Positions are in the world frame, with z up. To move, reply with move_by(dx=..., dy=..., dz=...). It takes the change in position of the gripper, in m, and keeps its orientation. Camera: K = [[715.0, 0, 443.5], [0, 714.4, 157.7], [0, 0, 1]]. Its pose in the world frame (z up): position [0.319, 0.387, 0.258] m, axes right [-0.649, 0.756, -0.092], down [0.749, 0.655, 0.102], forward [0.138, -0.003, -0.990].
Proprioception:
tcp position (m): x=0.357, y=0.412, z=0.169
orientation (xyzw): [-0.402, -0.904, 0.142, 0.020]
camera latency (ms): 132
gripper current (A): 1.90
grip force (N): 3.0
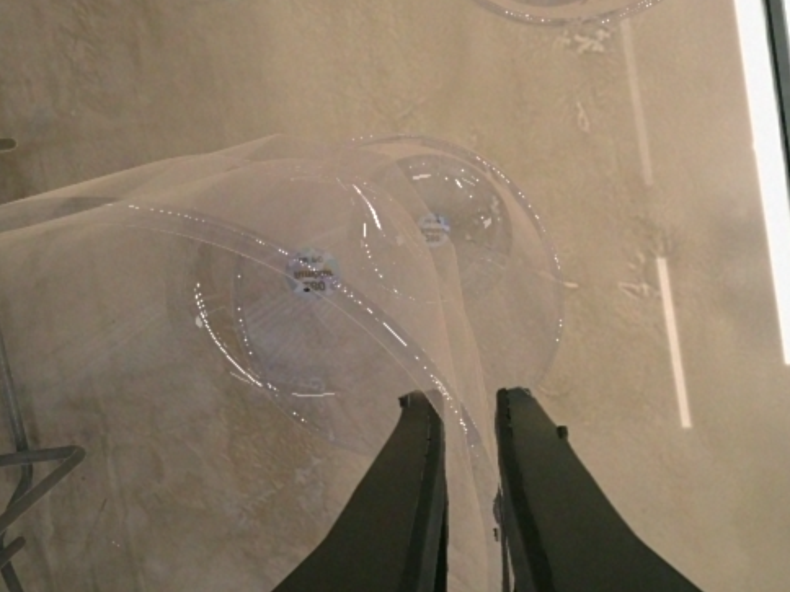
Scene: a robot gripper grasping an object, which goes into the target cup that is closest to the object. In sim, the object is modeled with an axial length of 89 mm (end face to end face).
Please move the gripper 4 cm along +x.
move_by(dx=0.040, dy=0.000, dz=0.000)
